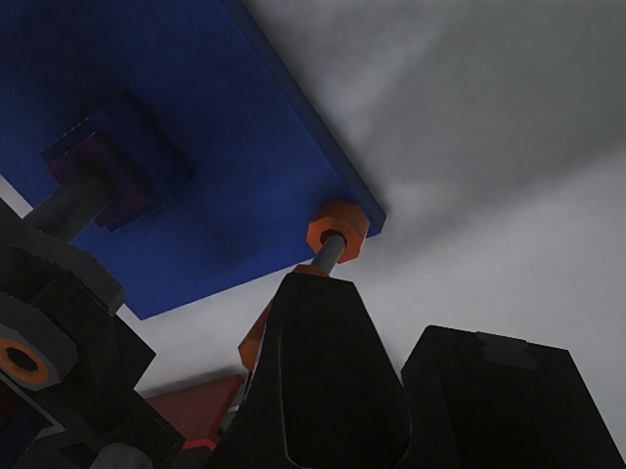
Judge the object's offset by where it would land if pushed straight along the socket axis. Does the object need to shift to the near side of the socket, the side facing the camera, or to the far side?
far

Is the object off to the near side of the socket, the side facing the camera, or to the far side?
near

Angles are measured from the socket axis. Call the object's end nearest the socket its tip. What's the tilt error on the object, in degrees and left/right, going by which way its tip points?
4.6° right

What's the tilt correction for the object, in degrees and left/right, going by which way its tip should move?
4.6° left

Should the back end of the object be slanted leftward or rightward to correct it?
It should be slanted rightward.

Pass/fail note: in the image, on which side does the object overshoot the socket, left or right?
Right

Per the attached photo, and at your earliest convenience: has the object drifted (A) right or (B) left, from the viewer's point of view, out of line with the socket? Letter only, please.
A

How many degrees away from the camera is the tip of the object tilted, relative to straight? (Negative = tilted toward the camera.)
6.0°

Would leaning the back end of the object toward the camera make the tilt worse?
Yes

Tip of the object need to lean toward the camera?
Yes
